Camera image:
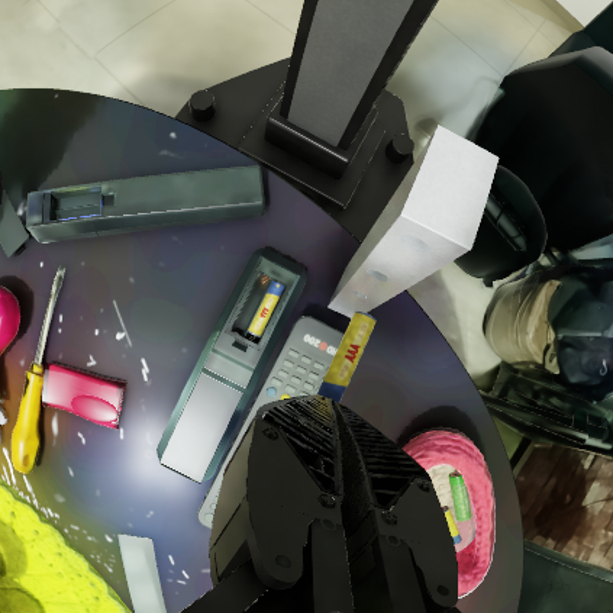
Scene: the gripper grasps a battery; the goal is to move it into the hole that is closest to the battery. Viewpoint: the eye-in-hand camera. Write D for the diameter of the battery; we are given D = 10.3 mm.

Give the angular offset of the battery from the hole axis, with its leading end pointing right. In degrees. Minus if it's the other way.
0
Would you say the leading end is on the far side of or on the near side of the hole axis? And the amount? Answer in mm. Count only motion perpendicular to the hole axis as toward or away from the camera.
Unclear from this view: probably between 3 mm to the near side and 8 mm to the far side. A closer look or another angle would help.
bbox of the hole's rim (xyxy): [366, 269, 390, 281]
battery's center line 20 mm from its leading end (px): (347, 356)
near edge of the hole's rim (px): (379, 272)
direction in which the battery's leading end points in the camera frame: [0.41, -0.83, 0.39]
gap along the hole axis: 19 mm
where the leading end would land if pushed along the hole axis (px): (382, 277)
